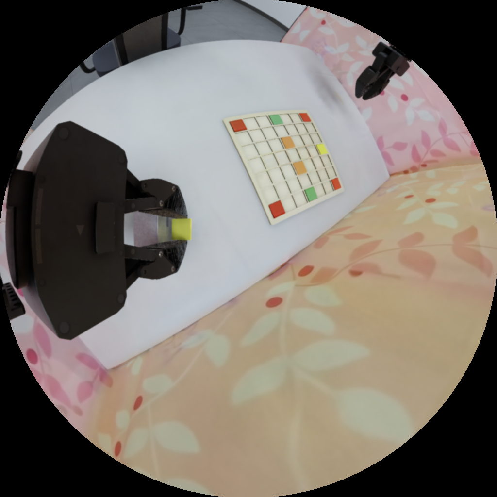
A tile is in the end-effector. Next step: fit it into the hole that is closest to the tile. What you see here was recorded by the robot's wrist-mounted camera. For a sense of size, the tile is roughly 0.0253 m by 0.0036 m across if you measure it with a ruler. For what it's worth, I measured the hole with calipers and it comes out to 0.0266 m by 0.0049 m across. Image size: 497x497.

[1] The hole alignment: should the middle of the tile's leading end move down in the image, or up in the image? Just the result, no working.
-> up

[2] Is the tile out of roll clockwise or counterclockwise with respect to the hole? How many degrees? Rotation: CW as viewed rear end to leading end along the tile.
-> 1° clockwise

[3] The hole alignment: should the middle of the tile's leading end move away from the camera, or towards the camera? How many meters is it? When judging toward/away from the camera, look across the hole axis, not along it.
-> Unclear from this view: probably between 0.0100 m towards and 0.0010 m away. A closer look or another angle would help.

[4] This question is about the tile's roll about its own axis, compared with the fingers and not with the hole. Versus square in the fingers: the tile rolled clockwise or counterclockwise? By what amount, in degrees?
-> 1° clockwise

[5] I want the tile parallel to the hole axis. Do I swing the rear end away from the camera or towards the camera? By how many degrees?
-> 1° away

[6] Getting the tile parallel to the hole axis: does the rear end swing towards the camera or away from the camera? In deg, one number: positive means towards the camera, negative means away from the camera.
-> -1

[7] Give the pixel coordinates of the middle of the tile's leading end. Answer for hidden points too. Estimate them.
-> (172, 229)

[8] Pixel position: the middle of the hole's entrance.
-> (167, 215)

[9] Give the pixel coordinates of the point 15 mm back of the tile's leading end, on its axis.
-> (183, 229)

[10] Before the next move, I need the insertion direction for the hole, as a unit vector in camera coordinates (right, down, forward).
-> [-1.00, -0.01, 0.06]

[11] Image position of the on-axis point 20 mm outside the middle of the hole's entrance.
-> (182, 214)

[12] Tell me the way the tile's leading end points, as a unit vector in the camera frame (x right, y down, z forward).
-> [-1.00, -0.03, 0.08]

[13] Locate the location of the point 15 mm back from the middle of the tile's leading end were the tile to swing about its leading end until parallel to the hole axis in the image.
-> (183, 229)

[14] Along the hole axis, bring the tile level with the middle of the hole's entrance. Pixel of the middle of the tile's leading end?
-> (169, 229)

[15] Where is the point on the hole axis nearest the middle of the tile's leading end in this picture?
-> (170, 215)
